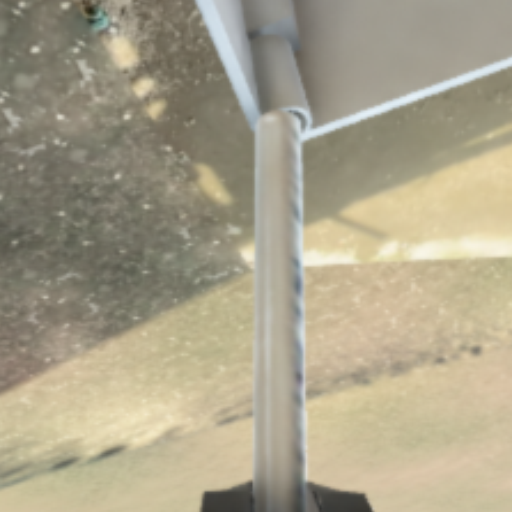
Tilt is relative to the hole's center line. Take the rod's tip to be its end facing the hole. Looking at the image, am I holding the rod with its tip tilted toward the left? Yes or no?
No

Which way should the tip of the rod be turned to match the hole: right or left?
Left

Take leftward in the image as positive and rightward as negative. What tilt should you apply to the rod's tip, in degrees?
12°

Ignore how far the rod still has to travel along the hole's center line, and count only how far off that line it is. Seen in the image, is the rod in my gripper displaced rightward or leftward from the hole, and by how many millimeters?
Leftward, 1.6 mm

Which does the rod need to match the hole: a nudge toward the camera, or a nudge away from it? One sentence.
It needs a nudge away from the camera.

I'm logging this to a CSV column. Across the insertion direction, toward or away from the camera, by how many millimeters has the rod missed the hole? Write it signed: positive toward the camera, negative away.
6.2

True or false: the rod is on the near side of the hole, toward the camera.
True
